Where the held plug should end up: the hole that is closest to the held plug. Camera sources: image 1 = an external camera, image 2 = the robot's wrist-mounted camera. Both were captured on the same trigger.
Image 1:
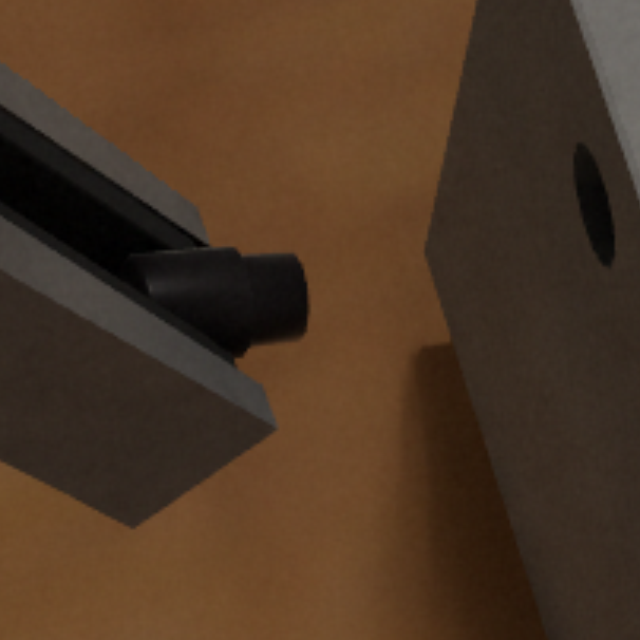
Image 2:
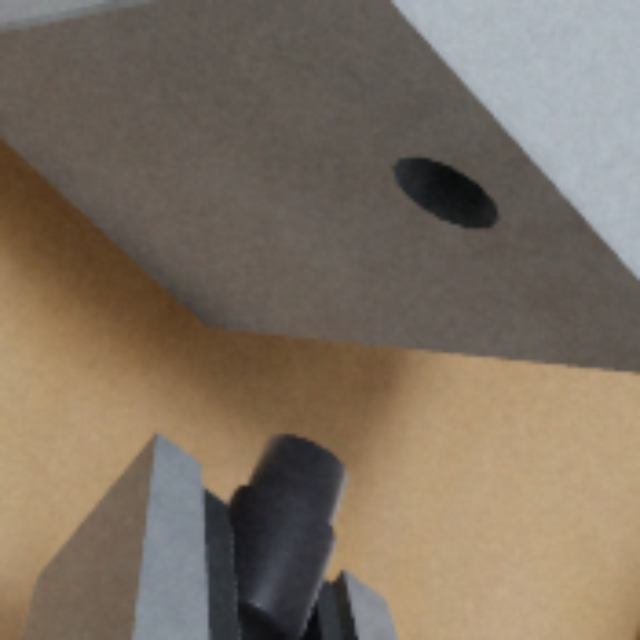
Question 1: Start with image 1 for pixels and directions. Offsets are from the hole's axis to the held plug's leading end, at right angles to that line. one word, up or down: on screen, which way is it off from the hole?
down
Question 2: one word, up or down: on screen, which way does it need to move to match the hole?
up
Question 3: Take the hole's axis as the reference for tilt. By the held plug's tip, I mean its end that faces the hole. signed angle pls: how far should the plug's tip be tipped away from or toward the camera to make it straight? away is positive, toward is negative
-10°
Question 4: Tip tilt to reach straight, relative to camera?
10° toward the camera.
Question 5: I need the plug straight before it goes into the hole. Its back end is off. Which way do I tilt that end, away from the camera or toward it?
Away from the camera.
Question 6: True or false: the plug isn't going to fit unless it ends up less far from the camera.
True
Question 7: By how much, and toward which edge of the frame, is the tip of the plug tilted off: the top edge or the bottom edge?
8° toward the bottom edge
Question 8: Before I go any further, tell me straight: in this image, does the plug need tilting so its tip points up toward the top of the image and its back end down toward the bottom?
Yes
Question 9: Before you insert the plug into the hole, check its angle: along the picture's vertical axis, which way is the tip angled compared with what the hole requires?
Down
